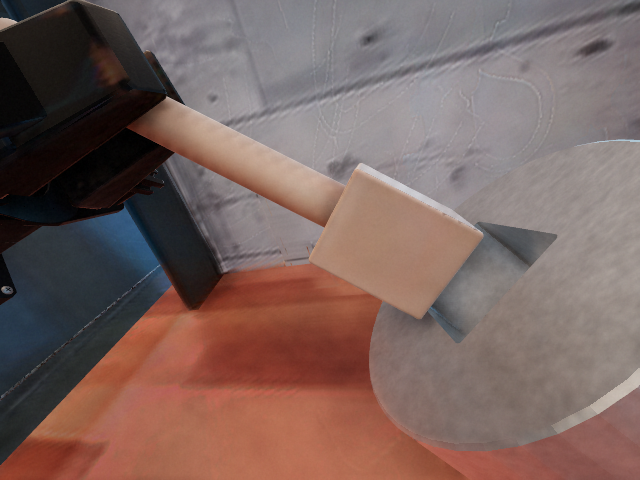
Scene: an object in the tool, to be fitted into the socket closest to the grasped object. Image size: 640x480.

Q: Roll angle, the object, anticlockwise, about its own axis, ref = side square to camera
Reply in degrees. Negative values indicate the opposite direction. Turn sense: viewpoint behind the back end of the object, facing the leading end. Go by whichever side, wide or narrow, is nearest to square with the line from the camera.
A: -13
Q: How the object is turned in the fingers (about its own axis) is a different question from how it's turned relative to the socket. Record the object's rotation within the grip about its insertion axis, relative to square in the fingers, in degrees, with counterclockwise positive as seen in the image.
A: -18°
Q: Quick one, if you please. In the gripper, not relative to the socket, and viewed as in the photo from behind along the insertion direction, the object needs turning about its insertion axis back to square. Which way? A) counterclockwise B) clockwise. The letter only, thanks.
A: A
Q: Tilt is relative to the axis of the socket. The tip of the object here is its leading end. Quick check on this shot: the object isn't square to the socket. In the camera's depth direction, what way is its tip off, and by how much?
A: Toward the camera, 3°
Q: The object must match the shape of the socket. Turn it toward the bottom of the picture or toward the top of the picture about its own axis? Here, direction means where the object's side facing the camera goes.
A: up
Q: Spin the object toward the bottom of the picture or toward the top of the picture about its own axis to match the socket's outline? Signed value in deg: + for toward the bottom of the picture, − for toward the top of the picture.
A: -13
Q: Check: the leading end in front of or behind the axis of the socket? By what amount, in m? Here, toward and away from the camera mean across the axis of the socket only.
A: behind, 0.0067 m
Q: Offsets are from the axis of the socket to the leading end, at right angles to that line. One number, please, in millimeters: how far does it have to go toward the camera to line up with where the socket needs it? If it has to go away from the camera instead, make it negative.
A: +6.7 mm
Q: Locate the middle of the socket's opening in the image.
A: [469, 272]
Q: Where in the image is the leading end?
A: [438, 260]
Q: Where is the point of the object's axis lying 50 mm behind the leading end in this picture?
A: [282, 179]
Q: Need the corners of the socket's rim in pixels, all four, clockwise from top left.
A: [478, 221], [560, 234], [457, 345], [413, 295]
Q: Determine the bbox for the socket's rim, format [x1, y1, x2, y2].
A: [413, 221, 560, 345]
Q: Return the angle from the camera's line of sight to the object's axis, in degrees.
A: 68°
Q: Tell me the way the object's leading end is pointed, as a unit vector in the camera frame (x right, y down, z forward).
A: [0.89, 0.46, -0.01]
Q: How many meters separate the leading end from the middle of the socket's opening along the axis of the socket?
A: 0.0050 m
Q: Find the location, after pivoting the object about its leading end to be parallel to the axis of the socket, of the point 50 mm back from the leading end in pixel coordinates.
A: [297, 149]
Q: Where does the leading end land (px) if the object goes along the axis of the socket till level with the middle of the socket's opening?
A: [452, 271]
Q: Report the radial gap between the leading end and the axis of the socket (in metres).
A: 0.0072 m
